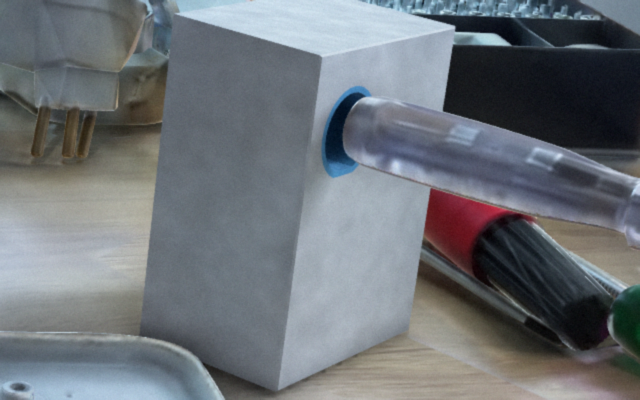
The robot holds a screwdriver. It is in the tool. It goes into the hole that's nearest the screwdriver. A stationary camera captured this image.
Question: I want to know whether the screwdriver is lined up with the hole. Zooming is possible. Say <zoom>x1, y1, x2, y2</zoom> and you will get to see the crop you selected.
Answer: <zoom>240, 0, 590, 350</zoom>
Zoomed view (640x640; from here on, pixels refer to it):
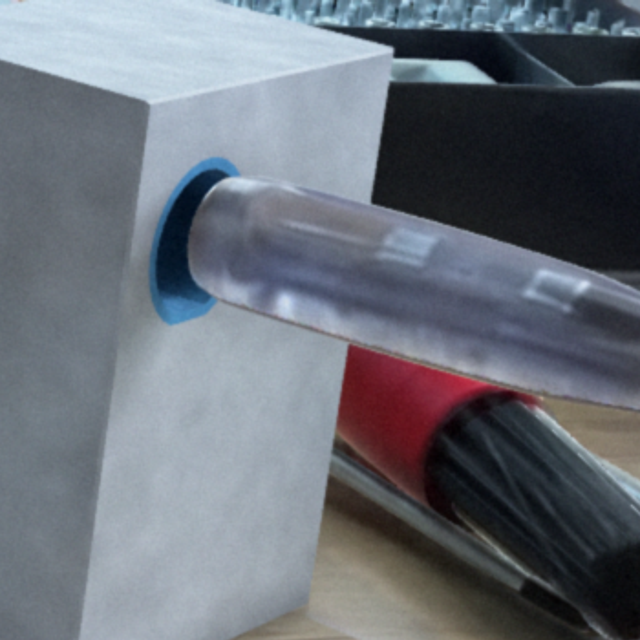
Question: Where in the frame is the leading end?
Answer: (211, 230)
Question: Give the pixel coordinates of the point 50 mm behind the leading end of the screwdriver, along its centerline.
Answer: (556, 332)
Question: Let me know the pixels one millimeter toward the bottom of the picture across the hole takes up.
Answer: 7.8
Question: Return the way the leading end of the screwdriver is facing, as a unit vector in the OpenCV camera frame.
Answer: [-0.81, -0.26, 0.52]
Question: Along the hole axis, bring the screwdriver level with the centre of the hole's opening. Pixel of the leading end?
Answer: (188, 223)
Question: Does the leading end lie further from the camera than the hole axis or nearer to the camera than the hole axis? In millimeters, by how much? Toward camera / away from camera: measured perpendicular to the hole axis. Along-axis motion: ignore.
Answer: Nearer, 4 mm
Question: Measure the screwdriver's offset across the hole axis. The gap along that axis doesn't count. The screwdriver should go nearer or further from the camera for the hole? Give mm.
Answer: Further, 4 mm.
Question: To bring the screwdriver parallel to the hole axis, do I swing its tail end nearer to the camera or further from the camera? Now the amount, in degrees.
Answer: Further, 1 degree
